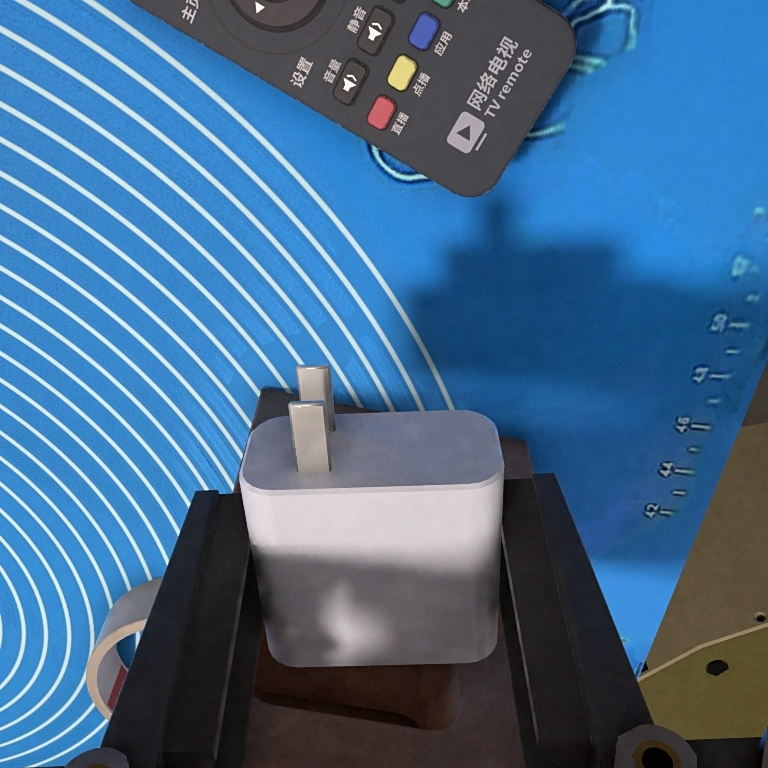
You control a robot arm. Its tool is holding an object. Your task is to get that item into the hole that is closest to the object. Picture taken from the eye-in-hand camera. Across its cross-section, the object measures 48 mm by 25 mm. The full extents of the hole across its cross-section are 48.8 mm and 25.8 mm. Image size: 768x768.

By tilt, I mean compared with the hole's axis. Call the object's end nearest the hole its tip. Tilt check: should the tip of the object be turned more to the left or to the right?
left
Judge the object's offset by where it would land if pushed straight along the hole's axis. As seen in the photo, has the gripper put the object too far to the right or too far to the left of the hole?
It has put it too far to the right.
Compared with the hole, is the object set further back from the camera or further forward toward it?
Further back
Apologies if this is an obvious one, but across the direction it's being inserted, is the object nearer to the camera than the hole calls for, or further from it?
further
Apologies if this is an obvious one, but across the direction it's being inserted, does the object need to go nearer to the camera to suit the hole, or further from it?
nearer
